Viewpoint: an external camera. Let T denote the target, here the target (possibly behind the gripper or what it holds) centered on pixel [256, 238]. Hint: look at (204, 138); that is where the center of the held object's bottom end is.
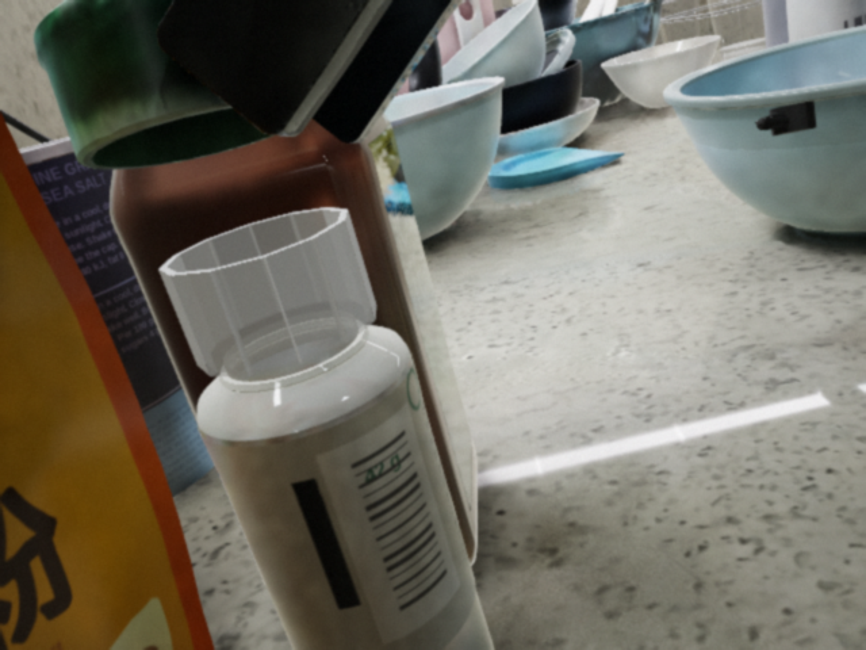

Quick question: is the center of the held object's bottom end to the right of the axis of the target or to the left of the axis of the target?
left
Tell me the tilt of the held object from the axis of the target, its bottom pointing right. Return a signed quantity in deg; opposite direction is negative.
-2
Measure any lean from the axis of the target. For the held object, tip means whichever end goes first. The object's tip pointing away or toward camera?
toward
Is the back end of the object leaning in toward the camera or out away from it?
away
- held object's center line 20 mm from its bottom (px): (165, 16)
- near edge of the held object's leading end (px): (194, 114)
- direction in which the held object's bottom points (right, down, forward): [0.27, 0.95, 0.13]
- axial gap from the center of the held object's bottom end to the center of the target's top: 18 mm
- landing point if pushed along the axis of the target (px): (241, 242)
